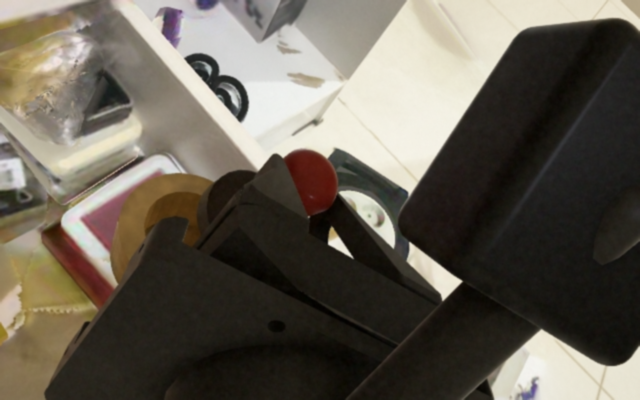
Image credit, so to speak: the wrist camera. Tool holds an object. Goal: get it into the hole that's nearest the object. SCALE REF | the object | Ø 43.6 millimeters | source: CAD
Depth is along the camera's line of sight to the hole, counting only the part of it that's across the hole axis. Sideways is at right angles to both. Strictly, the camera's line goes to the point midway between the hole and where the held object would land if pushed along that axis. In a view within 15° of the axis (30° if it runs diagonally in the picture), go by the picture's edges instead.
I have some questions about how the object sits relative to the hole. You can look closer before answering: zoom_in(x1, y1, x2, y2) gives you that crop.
zoom_in(70, 100, 370, 400)
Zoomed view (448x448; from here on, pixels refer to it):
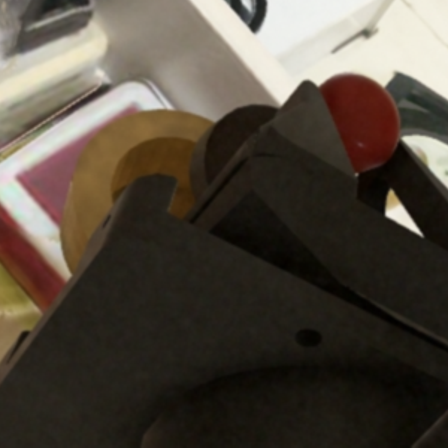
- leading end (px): (251,179)
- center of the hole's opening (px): (176,191)
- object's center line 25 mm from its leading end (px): (287,159)
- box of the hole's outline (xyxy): [110, 136, 237, 250]
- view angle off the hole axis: 29°
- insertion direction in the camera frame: [-0.44, 0.48, 0.76]
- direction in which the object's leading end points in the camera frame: [-0.58, 0.28, 0.77]
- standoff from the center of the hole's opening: 40 mm
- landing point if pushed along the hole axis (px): (218,226)
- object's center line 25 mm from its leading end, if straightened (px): (276,142)
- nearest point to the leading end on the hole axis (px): (204,139)
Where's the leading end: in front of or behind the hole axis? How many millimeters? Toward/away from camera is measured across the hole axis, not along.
4 mm in front
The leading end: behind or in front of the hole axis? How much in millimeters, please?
4 mm in front
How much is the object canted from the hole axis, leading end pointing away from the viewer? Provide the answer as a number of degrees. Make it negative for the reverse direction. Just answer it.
6
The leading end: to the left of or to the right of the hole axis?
right
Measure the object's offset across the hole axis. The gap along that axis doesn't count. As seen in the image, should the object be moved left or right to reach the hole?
Left
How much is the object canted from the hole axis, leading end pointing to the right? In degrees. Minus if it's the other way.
-13
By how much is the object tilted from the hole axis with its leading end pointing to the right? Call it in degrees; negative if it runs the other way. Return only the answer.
-13
